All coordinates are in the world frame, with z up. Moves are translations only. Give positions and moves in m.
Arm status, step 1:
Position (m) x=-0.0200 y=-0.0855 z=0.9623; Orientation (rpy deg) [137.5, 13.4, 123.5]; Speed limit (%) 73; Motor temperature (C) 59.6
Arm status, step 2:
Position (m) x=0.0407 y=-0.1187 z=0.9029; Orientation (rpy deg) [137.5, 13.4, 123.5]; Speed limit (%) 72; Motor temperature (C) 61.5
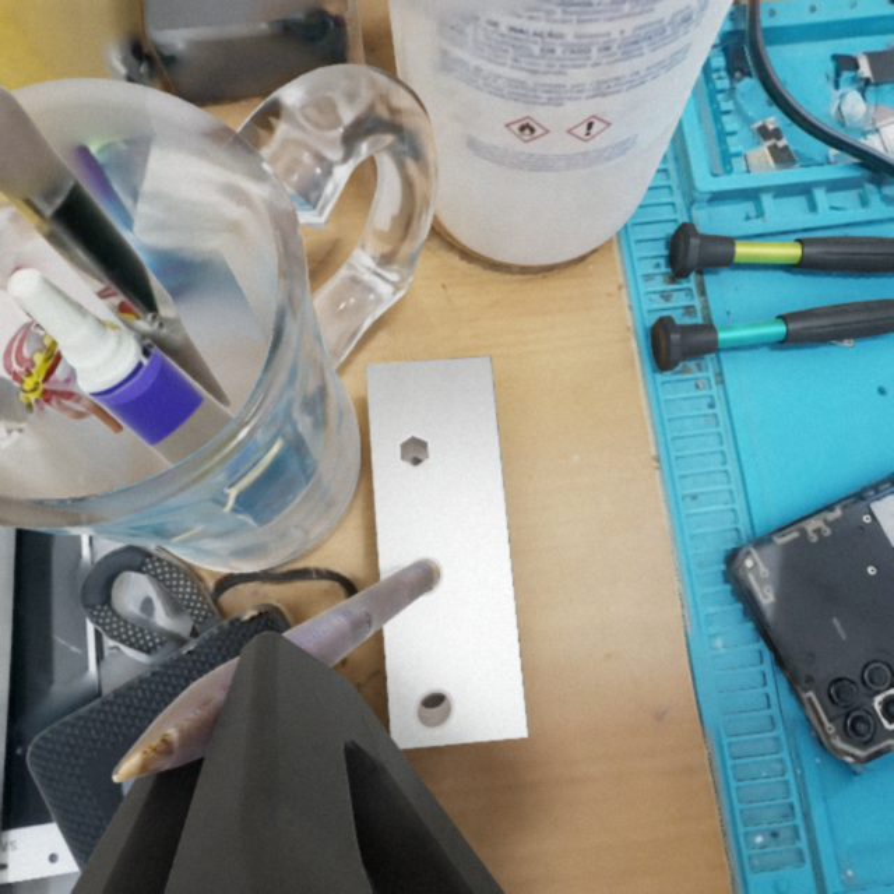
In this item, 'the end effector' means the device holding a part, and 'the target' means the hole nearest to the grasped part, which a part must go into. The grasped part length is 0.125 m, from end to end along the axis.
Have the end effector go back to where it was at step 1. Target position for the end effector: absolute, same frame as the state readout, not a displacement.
x=-0.0200 y=-0.0855 z=0.9623

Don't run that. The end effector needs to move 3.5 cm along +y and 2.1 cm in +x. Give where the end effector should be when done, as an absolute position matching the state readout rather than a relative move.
x=0.0617 y=-0.0837 z=0.9029
